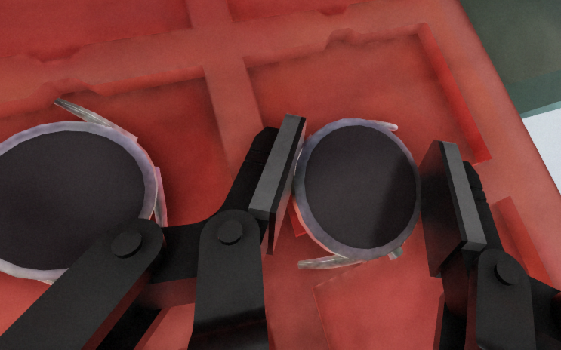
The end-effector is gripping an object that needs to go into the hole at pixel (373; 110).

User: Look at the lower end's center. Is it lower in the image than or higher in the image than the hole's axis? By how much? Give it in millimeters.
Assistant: 33.4 mm lower

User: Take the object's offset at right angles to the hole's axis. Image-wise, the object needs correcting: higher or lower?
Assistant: Higher

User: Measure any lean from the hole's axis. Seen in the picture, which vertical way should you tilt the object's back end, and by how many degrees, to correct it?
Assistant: Down, 3°

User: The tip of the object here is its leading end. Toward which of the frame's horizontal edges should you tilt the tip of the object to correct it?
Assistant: Toward the top edge

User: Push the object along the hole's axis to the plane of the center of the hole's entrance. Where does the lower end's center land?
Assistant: (346, 189)

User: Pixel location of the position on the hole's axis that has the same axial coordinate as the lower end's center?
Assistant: (379, 103)

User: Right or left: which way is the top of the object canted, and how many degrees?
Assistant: Right, 7 degrees

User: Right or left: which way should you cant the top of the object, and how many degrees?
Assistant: Left, 7 degrees

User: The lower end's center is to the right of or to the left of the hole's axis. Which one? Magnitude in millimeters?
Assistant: 11.7 mm left

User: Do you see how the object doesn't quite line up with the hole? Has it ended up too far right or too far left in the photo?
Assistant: It's ended up too far left.

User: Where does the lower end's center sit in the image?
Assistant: (351, 187)

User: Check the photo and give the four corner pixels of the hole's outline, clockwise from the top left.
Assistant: (238, 47), (423, 14), (497, 167), (298, 250)
